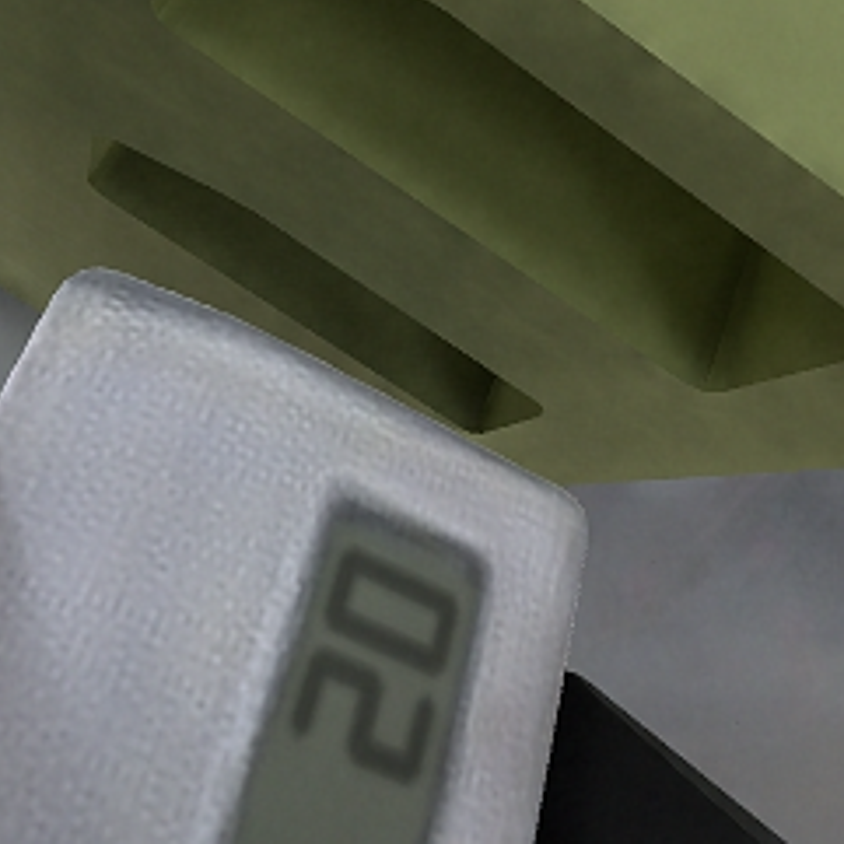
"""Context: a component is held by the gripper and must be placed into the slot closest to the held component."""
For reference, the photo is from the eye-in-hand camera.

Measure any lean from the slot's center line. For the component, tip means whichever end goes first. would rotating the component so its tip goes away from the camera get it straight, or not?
no

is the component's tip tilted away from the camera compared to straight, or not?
yes

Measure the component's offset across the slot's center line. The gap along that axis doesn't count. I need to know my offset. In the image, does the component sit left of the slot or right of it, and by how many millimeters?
Right of it, 7 mm

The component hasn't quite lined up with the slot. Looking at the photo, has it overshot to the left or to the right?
It has overshot to the right.

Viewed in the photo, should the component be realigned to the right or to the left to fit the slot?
Left

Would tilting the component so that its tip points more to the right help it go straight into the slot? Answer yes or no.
yes

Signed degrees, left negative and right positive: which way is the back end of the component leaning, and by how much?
+7°

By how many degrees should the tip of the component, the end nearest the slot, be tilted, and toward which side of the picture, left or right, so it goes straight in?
7° to the right

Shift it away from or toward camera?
Away
